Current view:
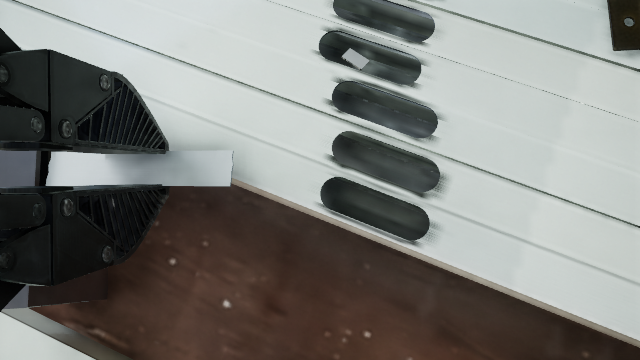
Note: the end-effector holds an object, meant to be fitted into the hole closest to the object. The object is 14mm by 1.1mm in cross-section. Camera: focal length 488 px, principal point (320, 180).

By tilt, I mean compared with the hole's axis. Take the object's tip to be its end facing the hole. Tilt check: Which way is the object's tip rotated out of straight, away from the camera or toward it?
The tip is rotated 1.8° away from the camera.
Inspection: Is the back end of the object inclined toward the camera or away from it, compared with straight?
The back end is inclined 1.8° toward the camera.
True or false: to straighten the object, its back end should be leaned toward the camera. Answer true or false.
false
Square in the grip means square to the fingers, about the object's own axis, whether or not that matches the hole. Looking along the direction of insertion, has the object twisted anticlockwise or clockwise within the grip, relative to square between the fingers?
clockwise
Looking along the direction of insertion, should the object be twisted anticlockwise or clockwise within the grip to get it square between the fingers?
anticlockwise
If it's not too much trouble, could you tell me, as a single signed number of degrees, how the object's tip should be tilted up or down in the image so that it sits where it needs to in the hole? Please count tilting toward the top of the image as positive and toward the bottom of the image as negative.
-4.1°
